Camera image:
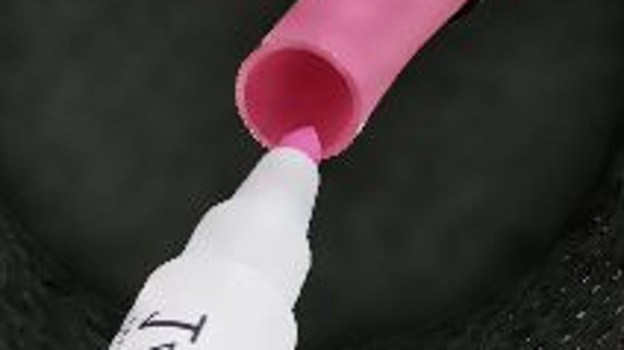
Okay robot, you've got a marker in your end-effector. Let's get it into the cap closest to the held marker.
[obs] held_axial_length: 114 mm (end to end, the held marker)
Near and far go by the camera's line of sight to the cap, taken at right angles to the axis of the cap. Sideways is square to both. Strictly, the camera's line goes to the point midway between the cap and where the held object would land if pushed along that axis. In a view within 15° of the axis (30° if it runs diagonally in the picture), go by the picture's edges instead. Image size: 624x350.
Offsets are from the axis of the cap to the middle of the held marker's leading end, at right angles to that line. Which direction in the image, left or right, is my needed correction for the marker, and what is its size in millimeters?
Left, 2.1 mm

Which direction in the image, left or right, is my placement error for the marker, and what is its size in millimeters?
Right, 2.1 mm

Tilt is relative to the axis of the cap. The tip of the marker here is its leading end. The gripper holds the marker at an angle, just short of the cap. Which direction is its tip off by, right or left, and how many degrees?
Left, 6 degrees

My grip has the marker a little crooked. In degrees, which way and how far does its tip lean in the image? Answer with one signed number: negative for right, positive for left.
6°

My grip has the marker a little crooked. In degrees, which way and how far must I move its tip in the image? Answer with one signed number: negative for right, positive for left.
-6°

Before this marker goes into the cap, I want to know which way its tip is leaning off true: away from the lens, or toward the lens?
Toward the lens

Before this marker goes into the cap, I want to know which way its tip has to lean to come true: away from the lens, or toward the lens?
Away from the lens

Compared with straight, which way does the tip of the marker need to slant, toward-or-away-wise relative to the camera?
Away from the camera
